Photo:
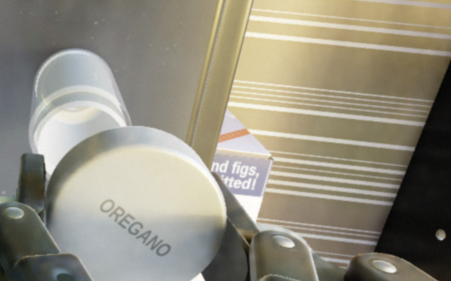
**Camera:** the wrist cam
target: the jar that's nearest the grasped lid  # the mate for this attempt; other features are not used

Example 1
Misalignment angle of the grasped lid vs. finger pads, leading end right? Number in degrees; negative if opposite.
0

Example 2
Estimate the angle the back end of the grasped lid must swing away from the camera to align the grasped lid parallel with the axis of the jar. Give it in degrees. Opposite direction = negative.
0

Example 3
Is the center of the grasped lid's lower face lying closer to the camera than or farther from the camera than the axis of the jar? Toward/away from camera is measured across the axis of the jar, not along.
closer

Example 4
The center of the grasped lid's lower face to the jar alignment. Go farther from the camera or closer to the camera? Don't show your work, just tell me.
farther

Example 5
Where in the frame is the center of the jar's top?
[80, 136]

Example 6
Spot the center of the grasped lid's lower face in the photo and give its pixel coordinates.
[127, 201]

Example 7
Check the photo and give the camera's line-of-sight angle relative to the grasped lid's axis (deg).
30°

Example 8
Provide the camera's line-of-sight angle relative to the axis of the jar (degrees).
22°

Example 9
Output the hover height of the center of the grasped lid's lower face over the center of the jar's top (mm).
82 mm

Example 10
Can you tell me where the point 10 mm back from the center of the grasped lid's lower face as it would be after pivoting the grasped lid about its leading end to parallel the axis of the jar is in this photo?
[132, 220]

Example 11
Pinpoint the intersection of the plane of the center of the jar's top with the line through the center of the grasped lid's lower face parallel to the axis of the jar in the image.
[101, 106]
